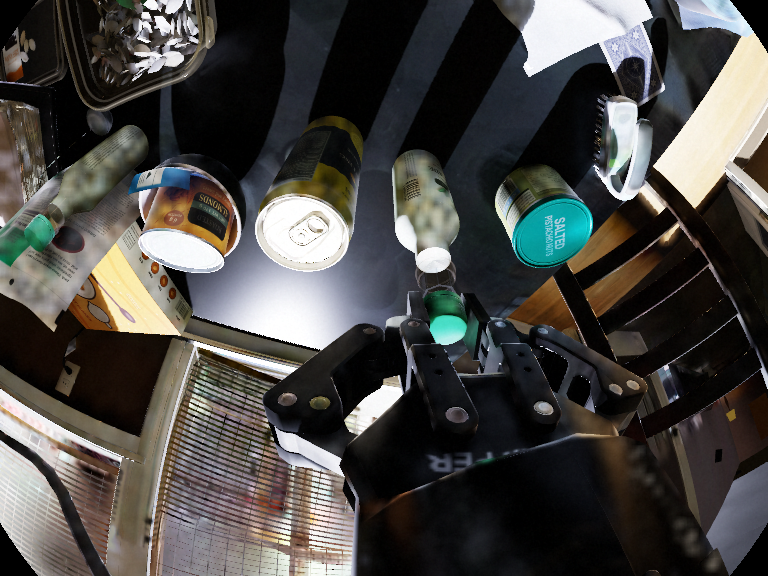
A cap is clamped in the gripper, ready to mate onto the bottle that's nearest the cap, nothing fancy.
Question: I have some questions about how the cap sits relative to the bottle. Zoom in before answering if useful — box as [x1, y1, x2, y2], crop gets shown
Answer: [390, 250, 490, 350]
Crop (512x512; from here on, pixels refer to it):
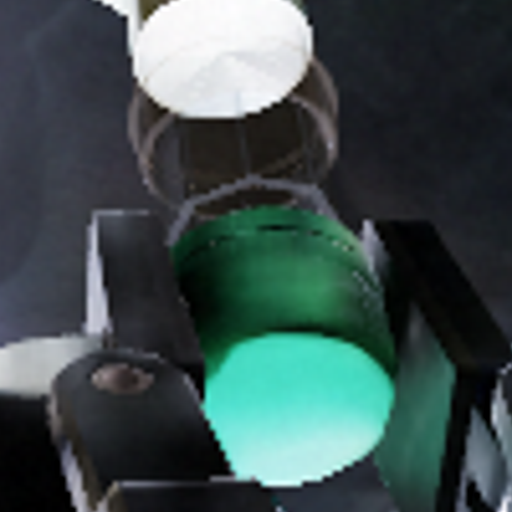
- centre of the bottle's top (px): [251, 236]
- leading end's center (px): [261, 293]
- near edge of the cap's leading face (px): [247, 207]
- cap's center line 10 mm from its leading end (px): [272, 359]
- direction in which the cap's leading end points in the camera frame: [0.02, -0.64, 0.77]
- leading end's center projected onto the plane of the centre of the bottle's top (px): [249, 222]
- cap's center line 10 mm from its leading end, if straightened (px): [272, 368]

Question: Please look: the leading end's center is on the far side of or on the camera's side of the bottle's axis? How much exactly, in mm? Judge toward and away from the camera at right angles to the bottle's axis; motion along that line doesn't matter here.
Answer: 2.5 mm to the camera's side

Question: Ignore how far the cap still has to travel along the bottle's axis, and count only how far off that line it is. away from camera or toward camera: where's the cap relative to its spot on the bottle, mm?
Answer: toward camera, 2.5 mm

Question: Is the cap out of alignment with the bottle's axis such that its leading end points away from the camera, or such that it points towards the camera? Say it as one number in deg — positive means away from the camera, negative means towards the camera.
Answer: 8
